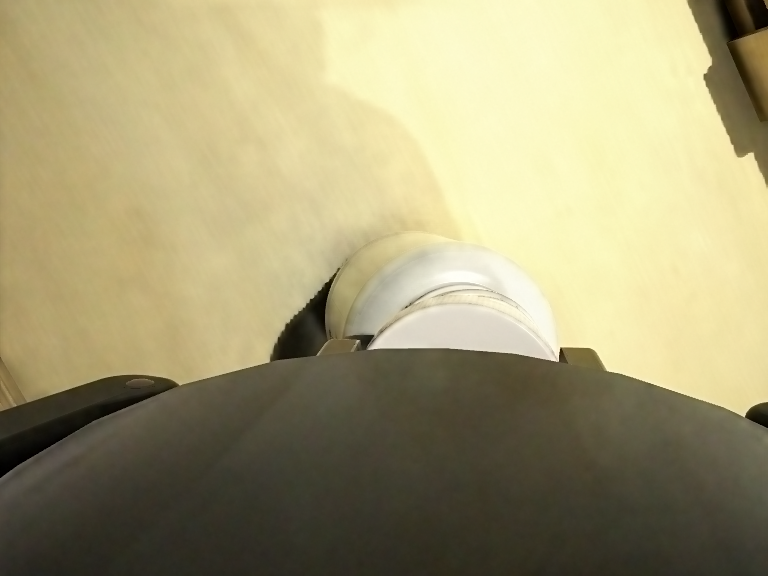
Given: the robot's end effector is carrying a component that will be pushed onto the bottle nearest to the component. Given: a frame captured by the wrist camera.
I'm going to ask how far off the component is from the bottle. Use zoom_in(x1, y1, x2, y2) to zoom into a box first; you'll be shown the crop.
zoom_in(230, 106, 700, 576)
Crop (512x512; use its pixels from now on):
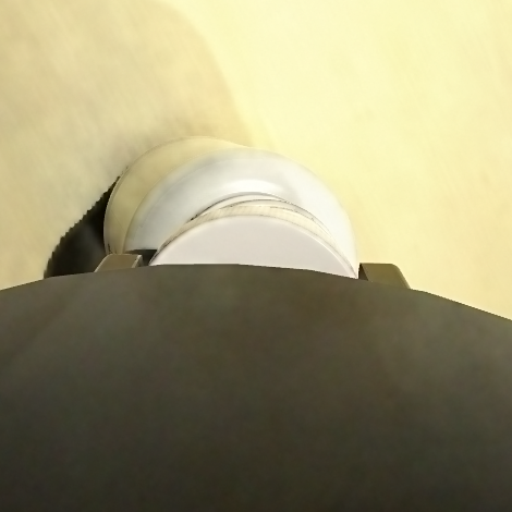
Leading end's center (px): [249, 318]
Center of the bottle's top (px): [267, 290]
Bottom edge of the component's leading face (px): [248, 429]
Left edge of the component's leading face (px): [135, 315]
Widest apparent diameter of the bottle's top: 168 px
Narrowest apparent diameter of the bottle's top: 161 px
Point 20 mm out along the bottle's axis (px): [290, 311]
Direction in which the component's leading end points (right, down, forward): [0.10, -0.12, 0.99]

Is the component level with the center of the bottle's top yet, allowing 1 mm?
No
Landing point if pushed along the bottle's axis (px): [219, 286]
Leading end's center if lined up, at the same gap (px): [304, 323]

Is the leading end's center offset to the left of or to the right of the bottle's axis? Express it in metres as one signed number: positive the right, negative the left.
-0.010

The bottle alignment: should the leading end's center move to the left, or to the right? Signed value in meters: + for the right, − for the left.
+0.010

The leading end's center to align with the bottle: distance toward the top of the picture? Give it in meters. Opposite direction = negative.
-0.001

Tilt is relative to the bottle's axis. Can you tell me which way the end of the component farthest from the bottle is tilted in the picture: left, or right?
Left

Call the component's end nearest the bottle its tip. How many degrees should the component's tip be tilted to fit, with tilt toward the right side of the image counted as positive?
-13°
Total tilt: 13 degrees
